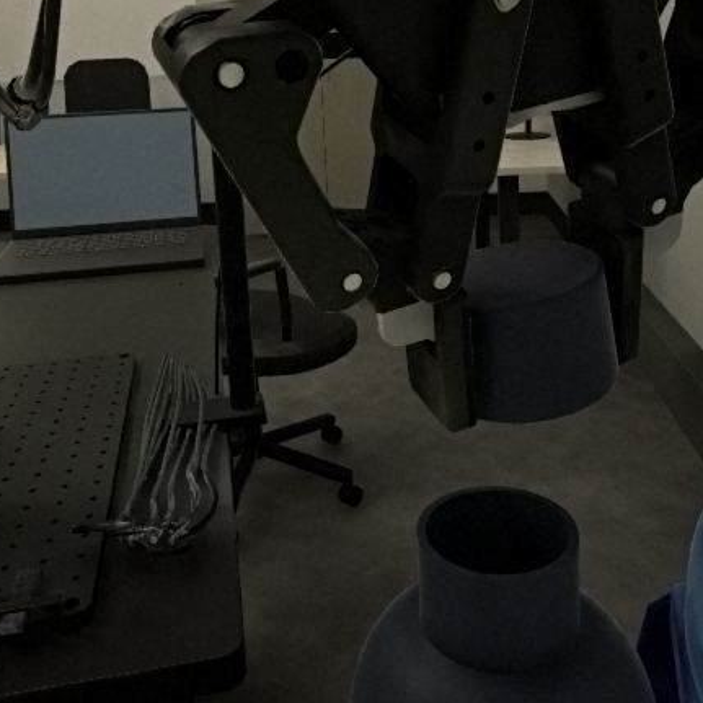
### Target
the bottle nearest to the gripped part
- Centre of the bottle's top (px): (496, 528)
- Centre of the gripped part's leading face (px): (529, 378)
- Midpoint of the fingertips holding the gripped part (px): (524, 377)
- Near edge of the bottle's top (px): (495, 580)
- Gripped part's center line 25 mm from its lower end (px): (512, 283)
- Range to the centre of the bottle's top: 20.8 cm
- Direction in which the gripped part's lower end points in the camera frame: [0.21, 0.95, 0.23]
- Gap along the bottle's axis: 27.4 mm
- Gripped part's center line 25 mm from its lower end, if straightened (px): (528, 279)
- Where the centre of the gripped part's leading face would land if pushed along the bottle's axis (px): (530, 482)
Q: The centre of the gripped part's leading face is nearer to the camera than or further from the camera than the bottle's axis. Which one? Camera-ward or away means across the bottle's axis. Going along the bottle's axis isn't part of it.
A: Further
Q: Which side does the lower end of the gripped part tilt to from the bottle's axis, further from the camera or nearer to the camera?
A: Further
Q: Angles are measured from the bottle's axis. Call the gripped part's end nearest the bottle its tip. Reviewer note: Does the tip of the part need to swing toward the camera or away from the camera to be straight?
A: The tip needs to swing 5° toward the camera.
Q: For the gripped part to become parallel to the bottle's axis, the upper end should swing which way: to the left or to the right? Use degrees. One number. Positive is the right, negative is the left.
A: 9
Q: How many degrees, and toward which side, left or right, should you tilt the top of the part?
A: 9 degrees, right
